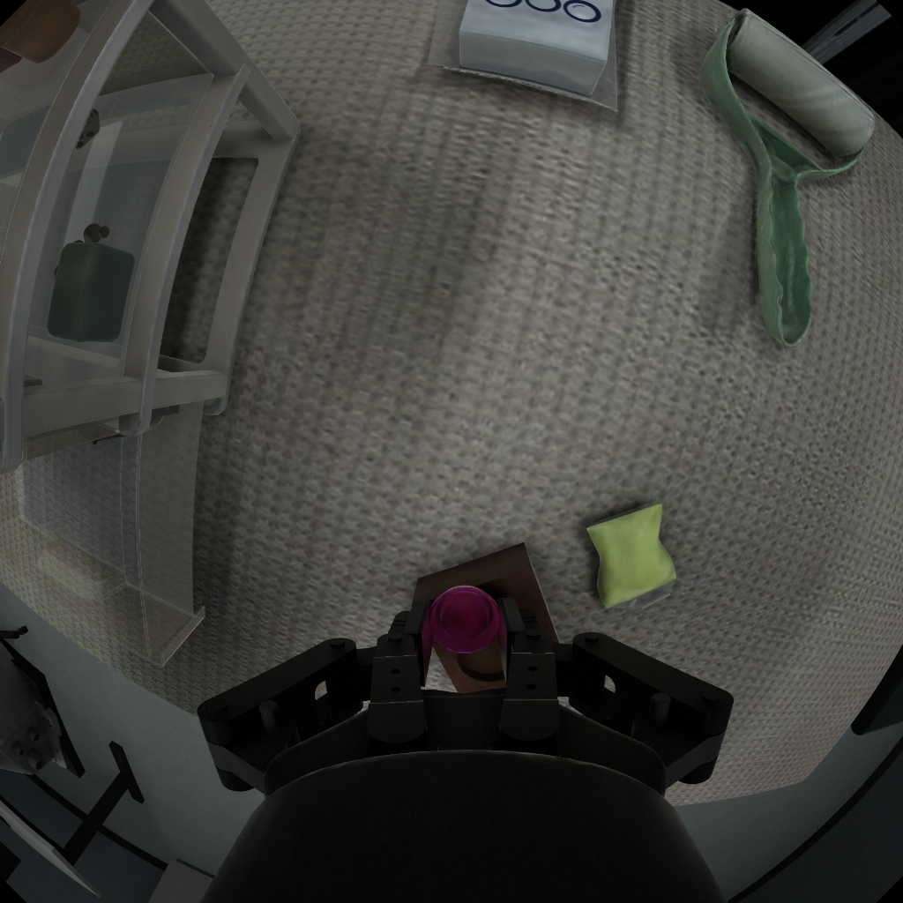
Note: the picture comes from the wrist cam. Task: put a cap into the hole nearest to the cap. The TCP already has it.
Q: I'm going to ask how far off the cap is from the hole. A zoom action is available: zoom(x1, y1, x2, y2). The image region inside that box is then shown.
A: zoom(340, 460, 630, 750)
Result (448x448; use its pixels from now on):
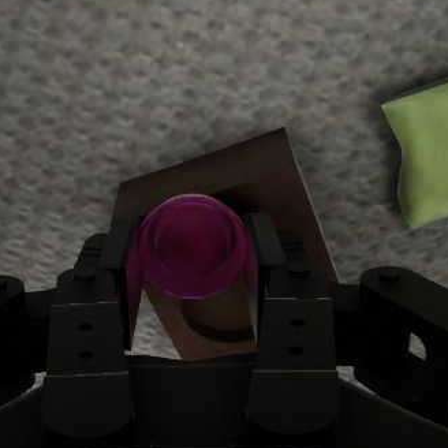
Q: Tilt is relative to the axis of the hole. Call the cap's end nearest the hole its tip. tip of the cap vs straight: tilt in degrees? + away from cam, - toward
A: +9.1°
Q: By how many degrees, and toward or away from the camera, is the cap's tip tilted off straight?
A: 9.1 degrees, away from the camera.
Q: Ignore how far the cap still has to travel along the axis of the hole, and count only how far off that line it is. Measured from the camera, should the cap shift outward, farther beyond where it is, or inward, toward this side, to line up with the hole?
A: Outward
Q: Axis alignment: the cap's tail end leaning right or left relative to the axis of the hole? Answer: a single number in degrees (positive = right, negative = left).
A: 1.1
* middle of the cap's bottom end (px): (192, 234)
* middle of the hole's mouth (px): (233, 304)
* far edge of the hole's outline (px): (233, 342)
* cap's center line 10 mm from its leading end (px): (192, 249)
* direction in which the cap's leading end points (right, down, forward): [0.03, -0.04, 1.00]
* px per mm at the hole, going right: 3.3
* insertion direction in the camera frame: [0.04, -0.20, 0.98]
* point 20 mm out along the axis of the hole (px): (236, 347)
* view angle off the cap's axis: 23.8°
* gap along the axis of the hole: 7 mm
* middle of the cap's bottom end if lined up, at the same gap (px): (234, 318)
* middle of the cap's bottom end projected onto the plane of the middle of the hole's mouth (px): (192, 222)
